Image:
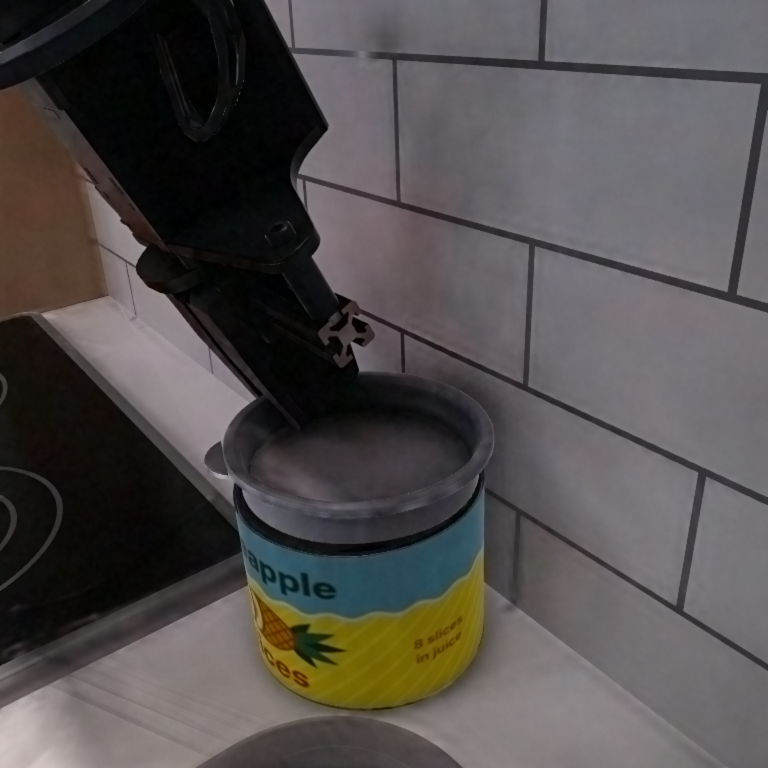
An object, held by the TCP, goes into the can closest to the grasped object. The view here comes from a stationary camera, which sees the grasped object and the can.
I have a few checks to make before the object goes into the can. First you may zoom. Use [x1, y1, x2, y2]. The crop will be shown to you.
[90, 320, 510, 740]
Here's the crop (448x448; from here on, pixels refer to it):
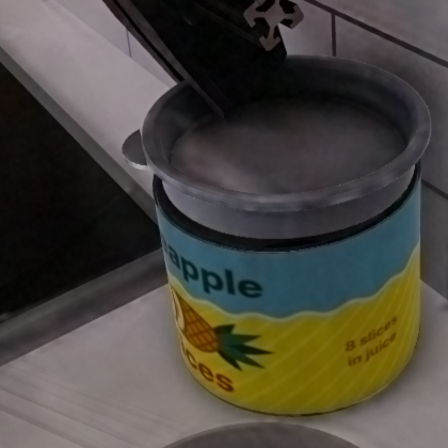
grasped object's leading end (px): (288, 160)
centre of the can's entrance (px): (286, 166)
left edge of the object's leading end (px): (161, 169)
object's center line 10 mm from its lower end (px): (286, 124)
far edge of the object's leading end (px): (283, 99)
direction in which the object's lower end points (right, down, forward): [0.03, 0.89, 0.46]
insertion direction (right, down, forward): [0.05, 0.89, 0.46]
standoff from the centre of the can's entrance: 3.8 mm
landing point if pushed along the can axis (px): (289, 174)
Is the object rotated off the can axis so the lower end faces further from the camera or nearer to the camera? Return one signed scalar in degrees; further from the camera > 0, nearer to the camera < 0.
-0.2
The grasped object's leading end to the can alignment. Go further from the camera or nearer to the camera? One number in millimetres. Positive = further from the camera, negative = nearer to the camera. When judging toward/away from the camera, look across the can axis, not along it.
3.3
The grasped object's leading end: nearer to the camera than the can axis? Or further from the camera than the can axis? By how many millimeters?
3.3 mm nearer
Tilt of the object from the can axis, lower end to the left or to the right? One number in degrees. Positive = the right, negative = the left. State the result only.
-1.4
